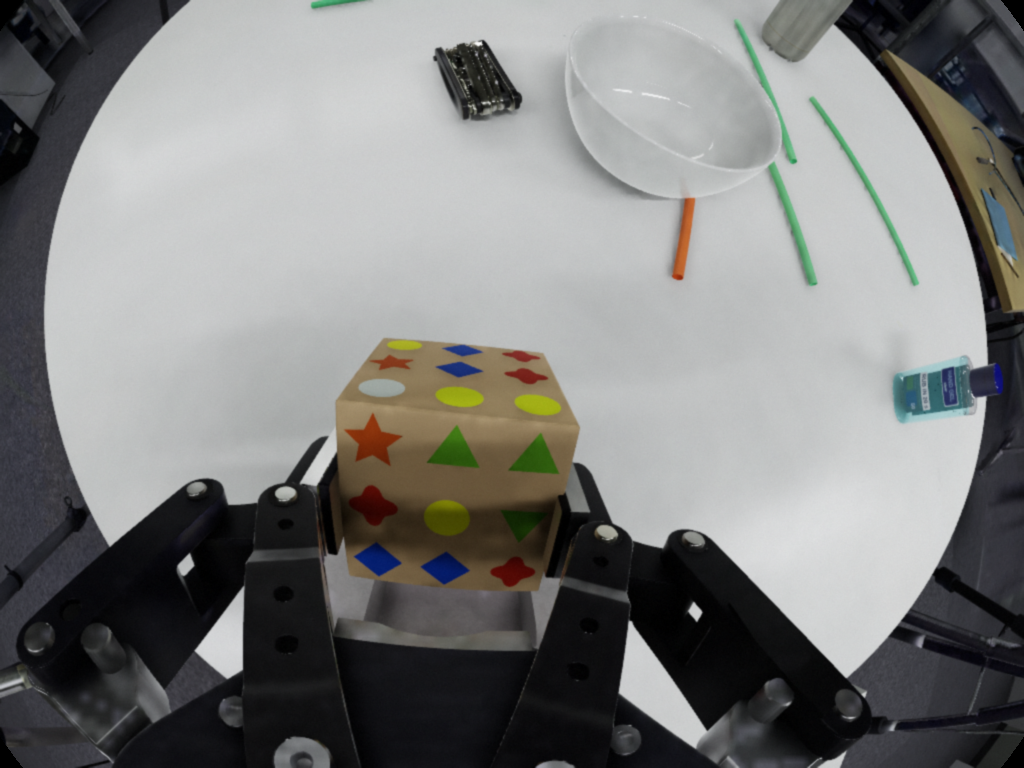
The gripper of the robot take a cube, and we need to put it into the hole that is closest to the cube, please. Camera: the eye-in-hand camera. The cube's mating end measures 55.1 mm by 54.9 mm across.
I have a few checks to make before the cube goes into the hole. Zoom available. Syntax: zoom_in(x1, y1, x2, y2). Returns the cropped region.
zoom_in(170, 230, 700, 760)
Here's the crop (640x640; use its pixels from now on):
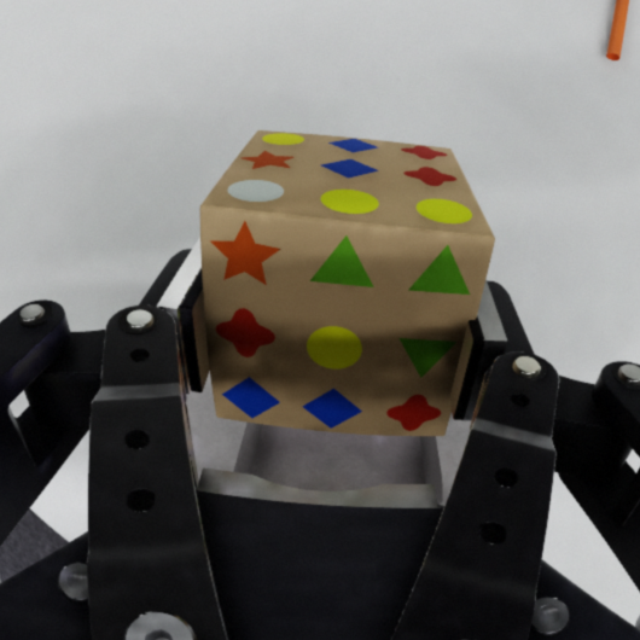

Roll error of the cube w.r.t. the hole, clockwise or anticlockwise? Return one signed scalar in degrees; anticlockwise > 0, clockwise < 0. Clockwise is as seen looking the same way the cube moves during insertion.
1

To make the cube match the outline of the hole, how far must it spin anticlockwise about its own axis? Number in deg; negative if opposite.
-1

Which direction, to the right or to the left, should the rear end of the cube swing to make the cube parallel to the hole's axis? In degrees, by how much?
1 deg right

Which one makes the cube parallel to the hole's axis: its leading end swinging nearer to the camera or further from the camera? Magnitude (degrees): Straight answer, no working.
5 deg nearer

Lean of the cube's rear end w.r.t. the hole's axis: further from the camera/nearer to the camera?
nearer
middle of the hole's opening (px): (341, 429)
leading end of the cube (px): (337, 361)
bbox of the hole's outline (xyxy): [228, 366, 446, 504]
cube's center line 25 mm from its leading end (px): (341, 283)
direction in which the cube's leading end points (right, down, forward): [-0.11, 0.93, 0.35]
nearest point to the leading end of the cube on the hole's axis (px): (345, 361)
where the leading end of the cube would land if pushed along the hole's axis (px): (333, 429)
